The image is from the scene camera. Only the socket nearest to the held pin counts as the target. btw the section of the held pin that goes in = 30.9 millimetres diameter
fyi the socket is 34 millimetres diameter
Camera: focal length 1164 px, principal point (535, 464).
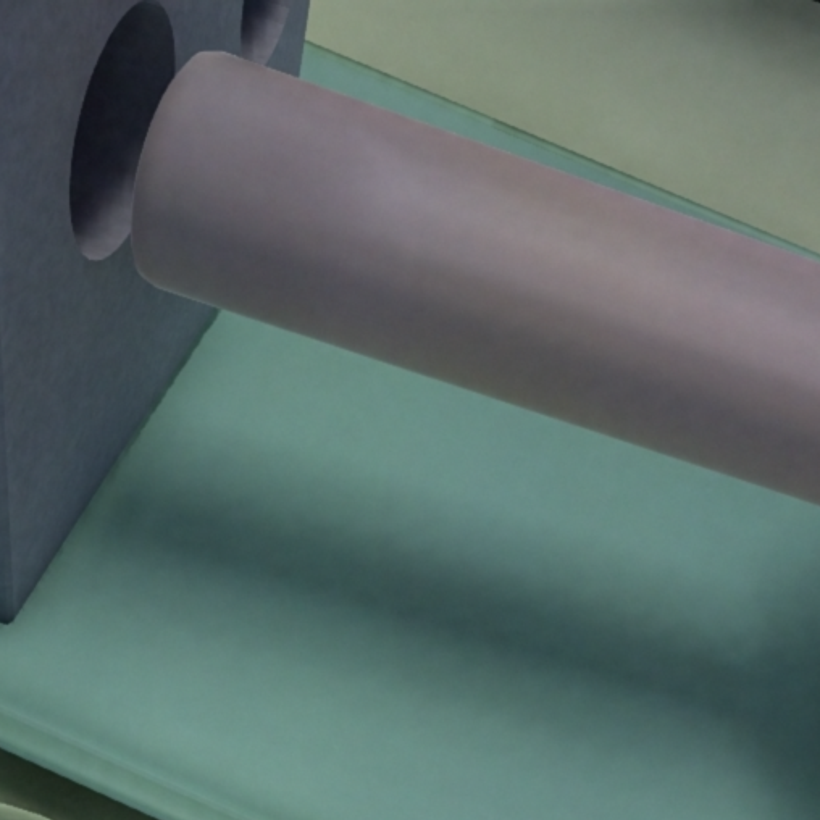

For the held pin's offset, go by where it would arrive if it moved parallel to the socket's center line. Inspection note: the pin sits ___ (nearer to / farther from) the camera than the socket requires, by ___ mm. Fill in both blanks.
Nearer to, 4.0 mm
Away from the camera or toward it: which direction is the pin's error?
Toward the camera.
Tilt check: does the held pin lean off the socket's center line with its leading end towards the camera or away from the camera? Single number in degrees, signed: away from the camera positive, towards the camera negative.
-1.2
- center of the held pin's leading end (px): (169, 165)
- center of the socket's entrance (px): (126, 134)
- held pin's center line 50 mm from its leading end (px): (542, 291)
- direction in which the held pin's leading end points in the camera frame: [-0.95, -0.31, -0.09]
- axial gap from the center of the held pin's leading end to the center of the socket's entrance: 7.5 mm
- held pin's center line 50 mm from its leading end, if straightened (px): (544, 285)
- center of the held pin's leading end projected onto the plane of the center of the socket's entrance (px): (112, 146)
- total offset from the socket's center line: 4.5 mm
